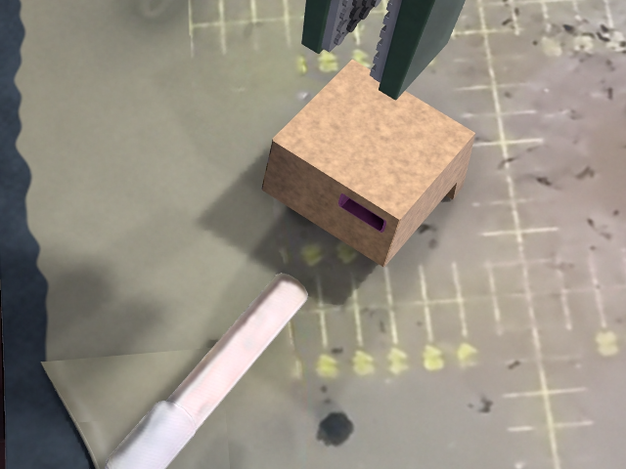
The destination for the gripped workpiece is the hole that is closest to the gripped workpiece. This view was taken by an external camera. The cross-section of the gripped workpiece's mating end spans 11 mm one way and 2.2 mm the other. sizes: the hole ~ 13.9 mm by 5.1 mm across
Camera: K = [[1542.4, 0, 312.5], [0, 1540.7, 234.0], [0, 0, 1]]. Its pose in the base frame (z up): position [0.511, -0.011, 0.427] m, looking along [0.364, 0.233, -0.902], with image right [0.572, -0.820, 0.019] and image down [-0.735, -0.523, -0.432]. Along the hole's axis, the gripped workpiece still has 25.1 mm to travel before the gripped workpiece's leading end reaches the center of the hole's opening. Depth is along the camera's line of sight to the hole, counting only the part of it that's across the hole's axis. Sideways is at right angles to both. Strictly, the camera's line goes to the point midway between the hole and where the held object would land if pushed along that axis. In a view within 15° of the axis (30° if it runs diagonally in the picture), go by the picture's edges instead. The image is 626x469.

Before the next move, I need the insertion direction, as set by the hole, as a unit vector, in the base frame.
[0.97, 0.00, -0.26]
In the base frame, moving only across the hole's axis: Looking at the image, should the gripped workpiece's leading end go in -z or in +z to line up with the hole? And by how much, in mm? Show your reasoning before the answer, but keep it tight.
Move right ≈ 0.9 mm, along [-0.07, -0.96, -0.26]
Move away from the camera ≈ -10.0 mm, along [-0.25, 0.27, -0.93]
z: 0.9 × -0.26 + -10.0 × -0.93 = 9.1 mm
=> +z, 9.1 mm
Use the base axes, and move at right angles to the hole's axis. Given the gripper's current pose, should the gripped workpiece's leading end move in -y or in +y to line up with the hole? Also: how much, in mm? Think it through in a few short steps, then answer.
Move right ≈ 0.9 mm, along [-0.07, -0.96, -0.26]
Move away from the camera ≈ -10.0 mm, along [-0.25, 0.27, -0.93]
y: 0.9 × -0.96 + -10.0 × 0.27 = -3.6 mm
=> -y, 3.6 mm
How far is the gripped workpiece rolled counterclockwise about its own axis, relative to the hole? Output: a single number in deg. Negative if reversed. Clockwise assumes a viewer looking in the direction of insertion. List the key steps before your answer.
Across its leading end, its midline runs from (283, 270) to (310, 291)
Matched to the hole, that would run from (282, 272) to (311, 290)
So it's rolled about 10° clockwise
=> -10
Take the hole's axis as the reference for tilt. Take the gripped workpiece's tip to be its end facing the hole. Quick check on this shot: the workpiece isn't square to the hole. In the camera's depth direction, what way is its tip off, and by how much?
Toward the camera, 2°
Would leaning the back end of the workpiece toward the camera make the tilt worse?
No
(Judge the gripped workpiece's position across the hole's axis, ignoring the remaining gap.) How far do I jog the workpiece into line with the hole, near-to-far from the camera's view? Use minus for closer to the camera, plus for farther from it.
-10.0 mm
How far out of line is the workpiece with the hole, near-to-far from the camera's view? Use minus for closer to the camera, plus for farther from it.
+10.0 mm
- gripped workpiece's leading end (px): (296, 281)
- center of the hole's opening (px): (362, 213)
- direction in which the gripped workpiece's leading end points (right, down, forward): [0.55, -0.63, 0.55]
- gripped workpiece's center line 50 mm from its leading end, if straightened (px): (189, 400)
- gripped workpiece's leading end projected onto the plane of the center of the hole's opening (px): (345, 227)
